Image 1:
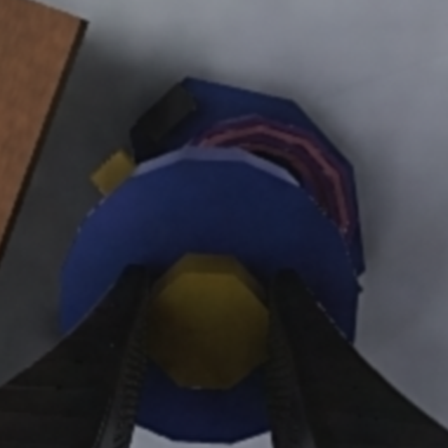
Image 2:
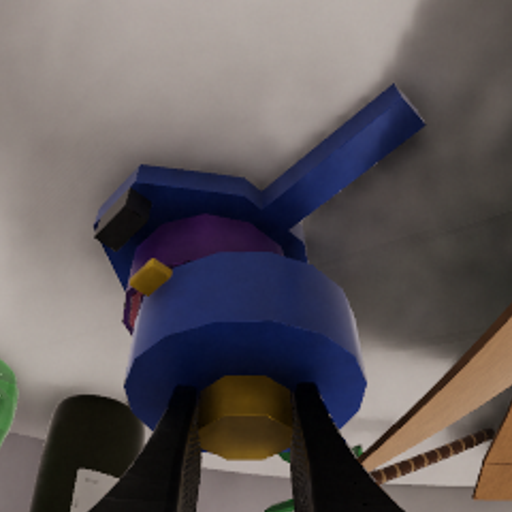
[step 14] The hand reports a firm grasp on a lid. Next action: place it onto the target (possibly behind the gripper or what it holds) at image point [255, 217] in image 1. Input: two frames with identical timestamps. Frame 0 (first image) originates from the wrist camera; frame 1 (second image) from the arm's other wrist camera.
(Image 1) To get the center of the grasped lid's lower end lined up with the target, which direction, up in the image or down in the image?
up
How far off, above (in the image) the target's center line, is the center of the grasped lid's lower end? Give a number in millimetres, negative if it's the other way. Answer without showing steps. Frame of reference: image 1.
-12
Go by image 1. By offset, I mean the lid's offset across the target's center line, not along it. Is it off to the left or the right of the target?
left
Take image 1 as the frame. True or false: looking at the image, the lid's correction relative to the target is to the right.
True
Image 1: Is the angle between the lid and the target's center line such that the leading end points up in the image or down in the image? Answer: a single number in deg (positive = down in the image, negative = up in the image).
-1
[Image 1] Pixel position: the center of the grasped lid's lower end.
[208, 269]
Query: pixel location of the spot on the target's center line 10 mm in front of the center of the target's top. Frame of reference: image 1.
[258, 225]
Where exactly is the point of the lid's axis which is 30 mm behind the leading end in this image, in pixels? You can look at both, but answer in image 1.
[207, 313]
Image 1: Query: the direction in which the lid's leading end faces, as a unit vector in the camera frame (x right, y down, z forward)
[0.03, -0.14, 0.99]
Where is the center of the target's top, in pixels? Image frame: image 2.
[207, 323]
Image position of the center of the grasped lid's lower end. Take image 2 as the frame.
[245, 333]
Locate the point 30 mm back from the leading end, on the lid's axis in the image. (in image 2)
[245, 411]
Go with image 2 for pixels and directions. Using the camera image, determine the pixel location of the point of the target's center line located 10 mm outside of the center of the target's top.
[205, 344]
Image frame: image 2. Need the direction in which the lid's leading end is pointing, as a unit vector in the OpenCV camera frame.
[0.02, -0.66, 0.75]
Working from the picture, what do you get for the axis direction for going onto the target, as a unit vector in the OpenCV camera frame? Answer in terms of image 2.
[0.03, -0.67, 0.74]
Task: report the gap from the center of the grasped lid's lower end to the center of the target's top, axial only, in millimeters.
15 mm
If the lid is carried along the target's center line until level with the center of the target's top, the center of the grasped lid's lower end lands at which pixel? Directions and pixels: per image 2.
[245, 299]
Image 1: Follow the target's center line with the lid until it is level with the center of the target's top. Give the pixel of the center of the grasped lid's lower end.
[208, 254]
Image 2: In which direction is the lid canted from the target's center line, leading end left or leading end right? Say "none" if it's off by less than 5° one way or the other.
none
